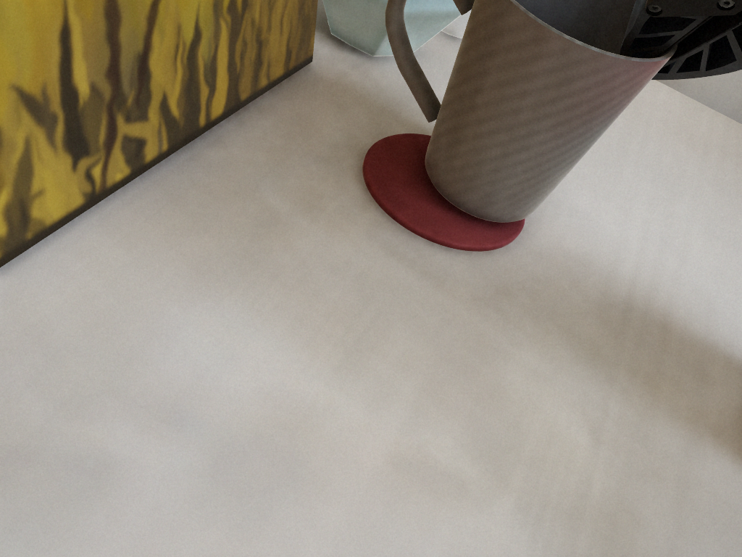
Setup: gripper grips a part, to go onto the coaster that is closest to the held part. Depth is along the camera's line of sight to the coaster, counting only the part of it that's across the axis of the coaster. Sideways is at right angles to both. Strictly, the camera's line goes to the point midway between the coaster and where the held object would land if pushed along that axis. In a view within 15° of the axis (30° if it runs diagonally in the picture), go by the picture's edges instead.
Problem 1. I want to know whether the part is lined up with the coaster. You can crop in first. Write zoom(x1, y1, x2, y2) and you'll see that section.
zoom(330, 0, 680, 350)
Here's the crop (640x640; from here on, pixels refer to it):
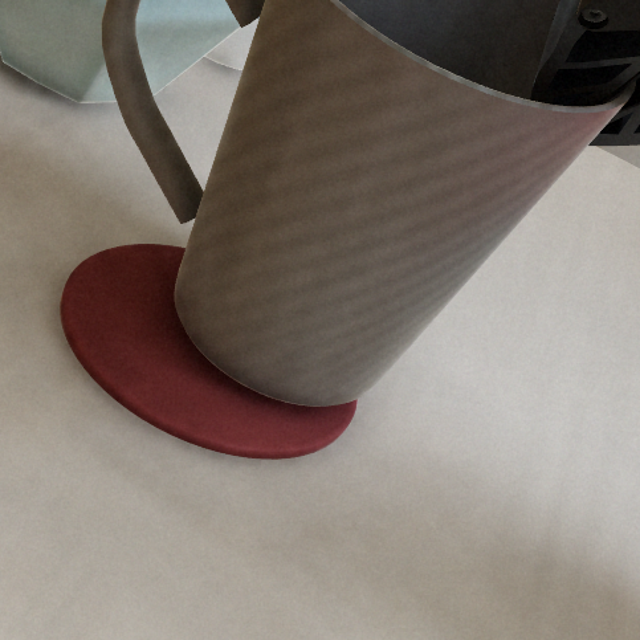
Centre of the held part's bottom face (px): (275, 330)
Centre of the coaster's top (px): (213, 339)
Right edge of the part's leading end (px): (374, 380)
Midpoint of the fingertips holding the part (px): (539, 121)
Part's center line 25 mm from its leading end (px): (313, 262)
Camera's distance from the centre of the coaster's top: 37.6 cm
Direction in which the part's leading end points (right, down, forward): [-0.30, 0.64, 0.71]
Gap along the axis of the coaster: 3.9 mm
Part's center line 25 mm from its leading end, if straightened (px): (313, 260)
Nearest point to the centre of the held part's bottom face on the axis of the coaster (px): (218, 328)
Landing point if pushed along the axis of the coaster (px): (270, 340)

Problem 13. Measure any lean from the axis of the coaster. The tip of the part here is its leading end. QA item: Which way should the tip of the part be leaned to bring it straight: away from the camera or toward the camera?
The tip should be leaned 3.1° toward the camera.

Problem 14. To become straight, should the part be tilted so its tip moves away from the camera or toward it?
It should be tilted so its tip moves toward the camera.

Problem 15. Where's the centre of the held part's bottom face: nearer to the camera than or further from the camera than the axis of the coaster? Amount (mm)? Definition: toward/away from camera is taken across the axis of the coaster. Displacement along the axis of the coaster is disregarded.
12.7 mm further

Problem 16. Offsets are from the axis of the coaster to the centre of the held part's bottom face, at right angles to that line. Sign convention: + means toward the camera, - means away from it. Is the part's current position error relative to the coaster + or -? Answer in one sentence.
The error is -.

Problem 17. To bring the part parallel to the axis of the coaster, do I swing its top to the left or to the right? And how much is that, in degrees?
0.9 deg left

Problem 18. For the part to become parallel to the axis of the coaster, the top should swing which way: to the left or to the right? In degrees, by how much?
0.9 deg left
